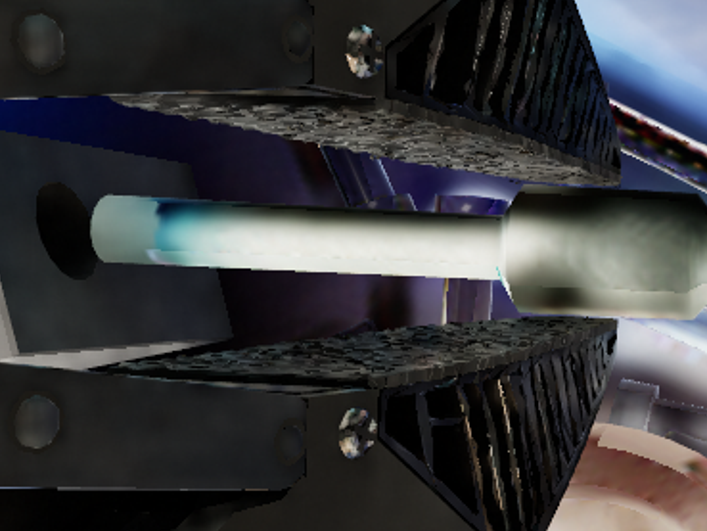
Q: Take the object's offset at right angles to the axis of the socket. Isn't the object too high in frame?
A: No
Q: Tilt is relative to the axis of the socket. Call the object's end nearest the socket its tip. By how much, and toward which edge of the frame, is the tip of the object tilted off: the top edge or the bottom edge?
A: 15° toward the top edge
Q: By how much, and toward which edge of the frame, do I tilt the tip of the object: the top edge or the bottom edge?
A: 15° toward the bottom edge
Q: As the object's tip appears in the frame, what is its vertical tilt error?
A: Tip tilted up
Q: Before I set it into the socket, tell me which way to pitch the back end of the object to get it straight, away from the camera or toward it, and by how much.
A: Away from the camera by 2°
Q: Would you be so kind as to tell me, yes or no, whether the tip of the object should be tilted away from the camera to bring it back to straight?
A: No
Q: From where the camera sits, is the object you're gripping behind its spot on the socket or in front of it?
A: Behind
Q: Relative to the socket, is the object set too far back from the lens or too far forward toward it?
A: Too far back from the lens, 2 mm.
